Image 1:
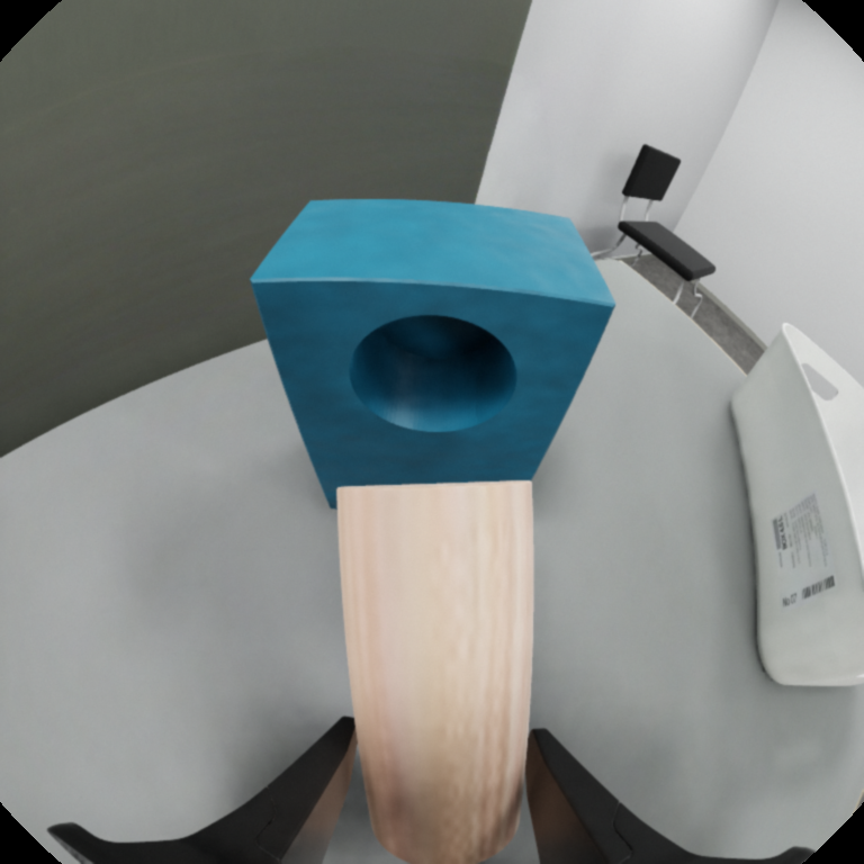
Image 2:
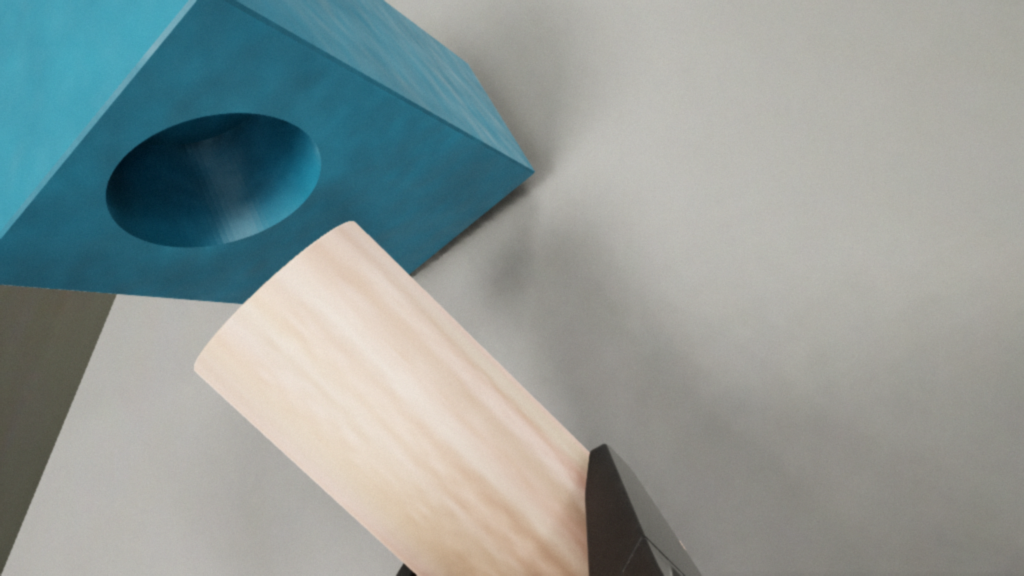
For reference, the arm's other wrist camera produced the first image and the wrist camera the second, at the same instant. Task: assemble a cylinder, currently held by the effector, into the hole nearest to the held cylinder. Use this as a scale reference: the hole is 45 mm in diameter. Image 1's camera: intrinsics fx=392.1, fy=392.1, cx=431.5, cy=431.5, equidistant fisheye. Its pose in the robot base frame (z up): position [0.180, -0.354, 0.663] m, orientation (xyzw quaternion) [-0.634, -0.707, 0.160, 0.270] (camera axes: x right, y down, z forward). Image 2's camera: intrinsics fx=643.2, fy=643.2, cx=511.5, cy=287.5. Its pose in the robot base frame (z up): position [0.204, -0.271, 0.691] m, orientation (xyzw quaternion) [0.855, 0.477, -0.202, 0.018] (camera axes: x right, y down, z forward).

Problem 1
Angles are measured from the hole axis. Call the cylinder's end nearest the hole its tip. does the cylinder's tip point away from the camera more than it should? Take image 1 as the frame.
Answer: no

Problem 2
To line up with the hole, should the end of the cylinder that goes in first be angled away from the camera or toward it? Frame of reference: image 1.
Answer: away

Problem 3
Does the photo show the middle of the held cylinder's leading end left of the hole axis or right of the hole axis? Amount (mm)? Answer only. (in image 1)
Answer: Right, 2 mm

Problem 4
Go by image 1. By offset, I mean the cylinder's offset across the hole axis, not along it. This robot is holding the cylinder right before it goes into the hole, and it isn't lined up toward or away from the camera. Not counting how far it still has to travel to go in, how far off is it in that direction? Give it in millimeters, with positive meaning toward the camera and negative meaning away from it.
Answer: -1 mm

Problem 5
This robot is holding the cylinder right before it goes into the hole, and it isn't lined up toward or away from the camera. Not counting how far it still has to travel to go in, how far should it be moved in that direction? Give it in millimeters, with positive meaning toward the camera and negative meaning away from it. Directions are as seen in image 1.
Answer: +1 mm

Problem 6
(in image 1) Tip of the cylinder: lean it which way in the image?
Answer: Right
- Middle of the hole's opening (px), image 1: (432, 382)
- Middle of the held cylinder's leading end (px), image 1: (434, 484)
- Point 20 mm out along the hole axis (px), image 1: (428, 444)
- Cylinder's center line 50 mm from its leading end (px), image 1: (440, 684)
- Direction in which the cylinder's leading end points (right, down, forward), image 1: [-0.03, -0.99, 0.12]
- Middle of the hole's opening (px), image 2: (222, 186)
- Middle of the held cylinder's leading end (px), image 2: (278, 293)
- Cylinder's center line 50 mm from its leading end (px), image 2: (449, 456)
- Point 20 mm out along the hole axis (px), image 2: (252, 259)
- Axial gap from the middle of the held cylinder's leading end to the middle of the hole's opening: 30 mm
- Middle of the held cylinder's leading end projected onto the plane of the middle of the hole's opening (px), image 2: (232, 182)
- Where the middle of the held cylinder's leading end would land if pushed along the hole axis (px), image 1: (439, 386)

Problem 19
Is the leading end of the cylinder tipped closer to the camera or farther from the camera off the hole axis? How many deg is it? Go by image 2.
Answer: Closer, 19°

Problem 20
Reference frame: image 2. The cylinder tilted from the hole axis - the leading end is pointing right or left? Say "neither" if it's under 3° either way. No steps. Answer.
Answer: Left

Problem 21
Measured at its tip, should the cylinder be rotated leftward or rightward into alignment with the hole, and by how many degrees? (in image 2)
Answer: Rightward, 23°
